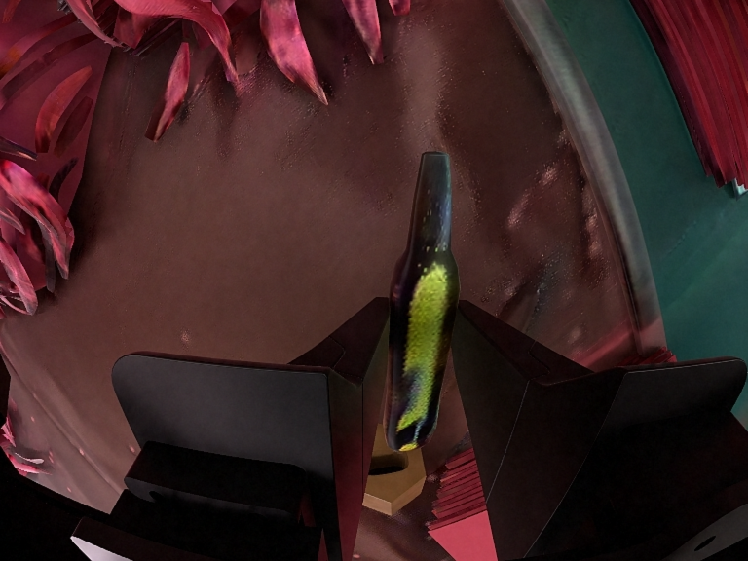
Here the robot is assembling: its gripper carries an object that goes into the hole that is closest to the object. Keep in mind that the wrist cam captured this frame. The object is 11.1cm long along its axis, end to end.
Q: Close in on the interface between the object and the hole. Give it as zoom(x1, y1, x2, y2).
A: zoom(290, 250, 530, 490)
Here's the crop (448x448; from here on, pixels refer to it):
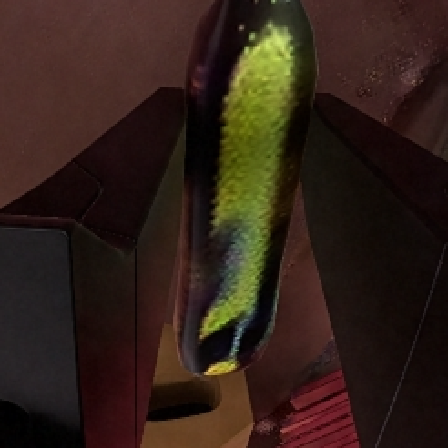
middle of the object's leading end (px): (218, 366)
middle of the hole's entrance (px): (176, 395)
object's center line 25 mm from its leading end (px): (227, 294)
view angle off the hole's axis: 17°
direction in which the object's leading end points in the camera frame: [-0.01, 0.84, 0.54]
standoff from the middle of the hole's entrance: 0.016 m
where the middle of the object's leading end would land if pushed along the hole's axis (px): (215, 388)
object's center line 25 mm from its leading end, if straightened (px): (222, 322)

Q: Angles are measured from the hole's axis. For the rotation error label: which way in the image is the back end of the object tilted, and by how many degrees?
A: Right, 2°

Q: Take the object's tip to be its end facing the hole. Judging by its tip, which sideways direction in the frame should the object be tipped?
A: Right

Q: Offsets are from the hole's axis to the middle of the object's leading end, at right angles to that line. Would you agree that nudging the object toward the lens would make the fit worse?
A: No

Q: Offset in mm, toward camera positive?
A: -2 mm

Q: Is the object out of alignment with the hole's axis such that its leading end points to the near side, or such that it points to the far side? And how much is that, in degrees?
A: 14° to the near side
